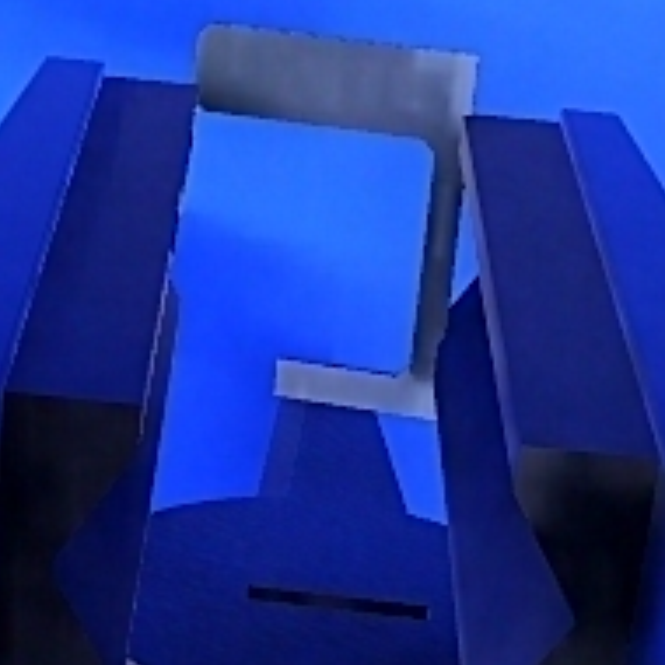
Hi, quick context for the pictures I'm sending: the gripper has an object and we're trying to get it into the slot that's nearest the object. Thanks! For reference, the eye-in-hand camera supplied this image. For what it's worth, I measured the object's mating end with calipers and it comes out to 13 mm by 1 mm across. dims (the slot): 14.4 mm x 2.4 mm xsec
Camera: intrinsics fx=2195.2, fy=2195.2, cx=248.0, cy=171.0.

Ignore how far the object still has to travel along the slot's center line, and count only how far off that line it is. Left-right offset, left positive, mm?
0.8 mm
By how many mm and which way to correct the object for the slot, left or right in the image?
0.8 mm right
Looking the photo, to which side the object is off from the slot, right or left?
Left
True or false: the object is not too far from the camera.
False
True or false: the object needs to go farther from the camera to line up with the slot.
False
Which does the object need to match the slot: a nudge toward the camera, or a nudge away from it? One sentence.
It needs a nudge toward the camera.
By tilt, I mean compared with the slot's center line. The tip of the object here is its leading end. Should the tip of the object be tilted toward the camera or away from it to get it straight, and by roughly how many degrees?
Away from the camera, 4°
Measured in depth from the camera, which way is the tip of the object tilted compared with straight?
Toward the camera
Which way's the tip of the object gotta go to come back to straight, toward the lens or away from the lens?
Away
